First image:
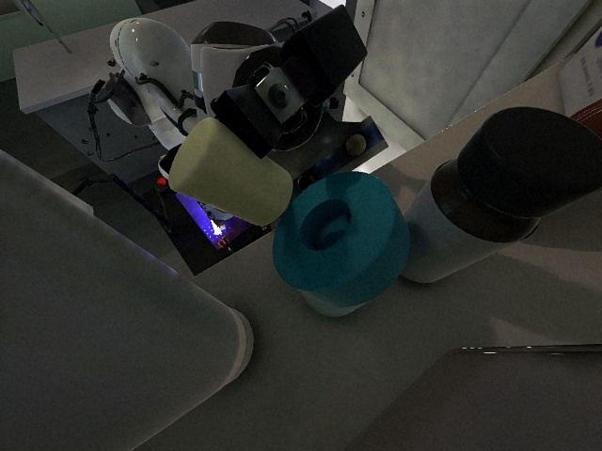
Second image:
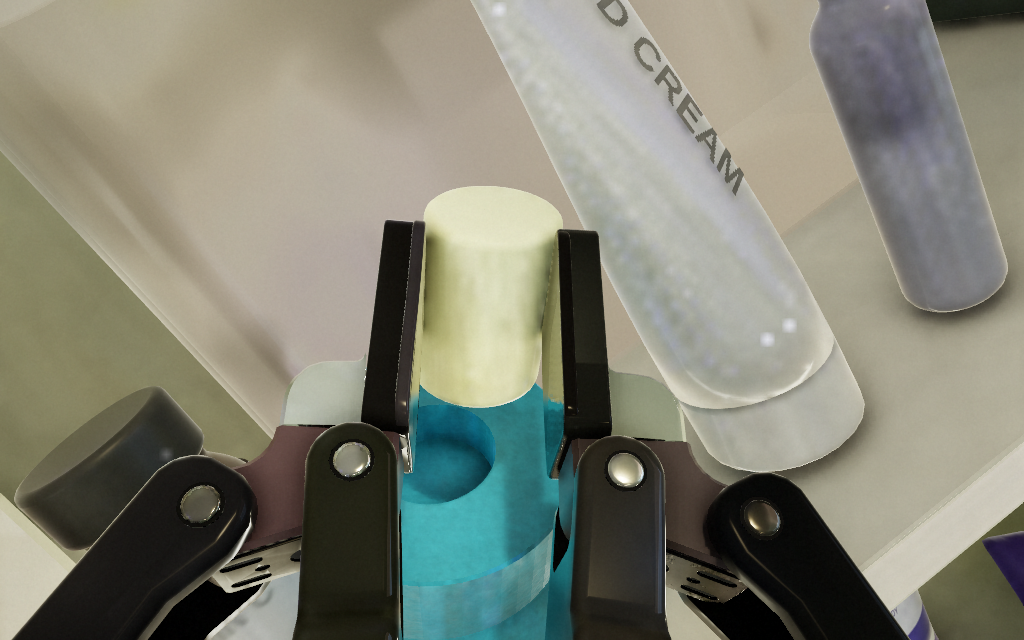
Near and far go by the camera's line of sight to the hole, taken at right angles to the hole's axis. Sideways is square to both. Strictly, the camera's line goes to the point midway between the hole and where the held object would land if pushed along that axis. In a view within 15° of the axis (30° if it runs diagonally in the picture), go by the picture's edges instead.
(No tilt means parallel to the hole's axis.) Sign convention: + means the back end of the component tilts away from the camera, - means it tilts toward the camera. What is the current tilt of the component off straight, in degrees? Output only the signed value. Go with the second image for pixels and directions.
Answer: +10
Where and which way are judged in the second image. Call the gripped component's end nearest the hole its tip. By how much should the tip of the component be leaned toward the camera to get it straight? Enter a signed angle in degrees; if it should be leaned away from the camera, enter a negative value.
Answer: -10°
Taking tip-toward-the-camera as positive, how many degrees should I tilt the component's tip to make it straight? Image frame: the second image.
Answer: -10 degrees
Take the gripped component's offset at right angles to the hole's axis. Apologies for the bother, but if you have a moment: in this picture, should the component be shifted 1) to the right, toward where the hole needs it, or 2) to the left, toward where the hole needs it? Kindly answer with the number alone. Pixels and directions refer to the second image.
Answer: 2
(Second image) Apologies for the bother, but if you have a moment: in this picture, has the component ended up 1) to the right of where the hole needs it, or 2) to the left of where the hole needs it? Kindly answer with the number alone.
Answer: 1
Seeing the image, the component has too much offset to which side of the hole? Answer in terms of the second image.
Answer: The right
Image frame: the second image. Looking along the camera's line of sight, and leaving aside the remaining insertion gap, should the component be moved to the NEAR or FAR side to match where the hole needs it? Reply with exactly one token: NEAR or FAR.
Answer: FAR
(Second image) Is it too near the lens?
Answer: Yes
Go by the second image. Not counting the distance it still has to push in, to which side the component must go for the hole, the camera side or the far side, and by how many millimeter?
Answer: To the far side, 1.4 mm.
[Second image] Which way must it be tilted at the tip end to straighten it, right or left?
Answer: right
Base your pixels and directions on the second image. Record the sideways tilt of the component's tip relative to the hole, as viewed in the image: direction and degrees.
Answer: Left, 5°
